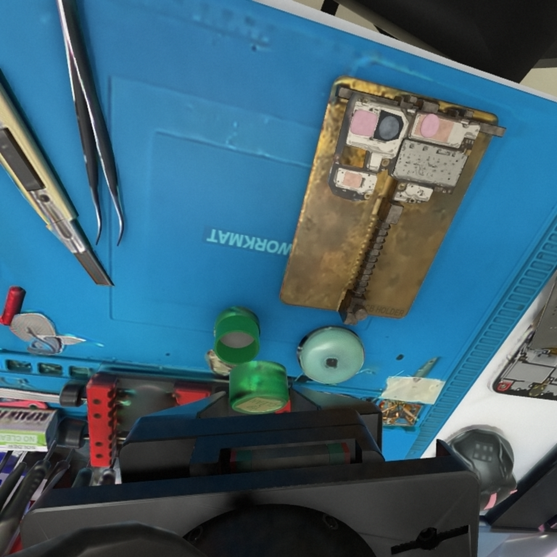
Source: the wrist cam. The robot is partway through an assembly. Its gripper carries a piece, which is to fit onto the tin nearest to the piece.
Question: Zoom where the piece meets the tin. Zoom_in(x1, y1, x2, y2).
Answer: zoom_in(140, 300, 300, 460)
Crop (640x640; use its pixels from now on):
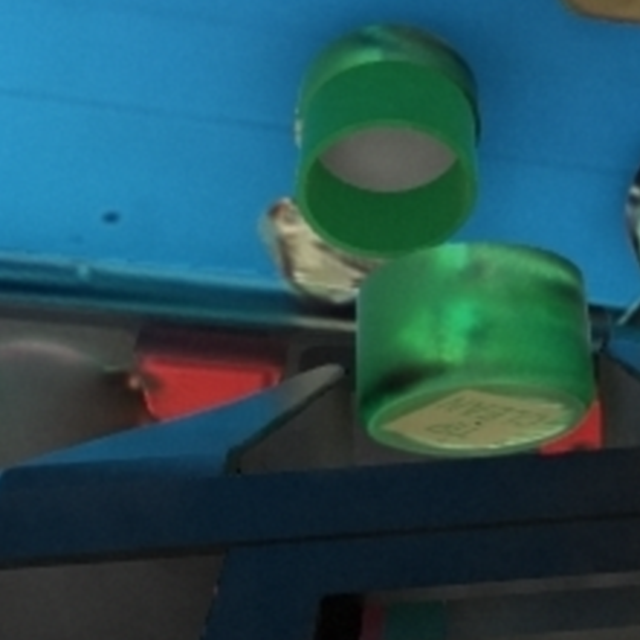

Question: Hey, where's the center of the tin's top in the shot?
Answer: (387, 191)

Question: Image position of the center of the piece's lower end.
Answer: (472, 292)

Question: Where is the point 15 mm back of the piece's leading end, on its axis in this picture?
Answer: (477, 407)

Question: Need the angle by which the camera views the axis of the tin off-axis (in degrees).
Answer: 41°

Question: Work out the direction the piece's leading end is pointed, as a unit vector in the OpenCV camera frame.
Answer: [-0.08, -0.78, 0.62]

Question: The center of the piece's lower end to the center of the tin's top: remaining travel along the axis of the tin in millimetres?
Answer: 20.9 mm

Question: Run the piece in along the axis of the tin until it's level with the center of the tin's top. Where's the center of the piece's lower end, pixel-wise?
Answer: (466, 185)

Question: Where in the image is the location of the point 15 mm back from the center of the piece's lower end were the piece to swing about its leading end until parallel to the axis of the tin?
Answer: (476, 383)

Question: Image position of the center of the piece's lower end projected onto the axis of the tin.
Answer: (384, 299)

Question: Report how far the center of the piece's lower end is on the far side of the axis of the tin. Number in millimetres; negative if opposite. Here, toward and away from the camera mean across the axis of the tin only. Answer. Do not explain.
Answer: -0.6

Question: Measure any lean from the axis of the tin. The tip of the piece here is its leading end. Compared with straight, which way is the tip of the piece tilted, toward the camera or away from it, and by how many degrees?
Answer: Toward the camera, 21°
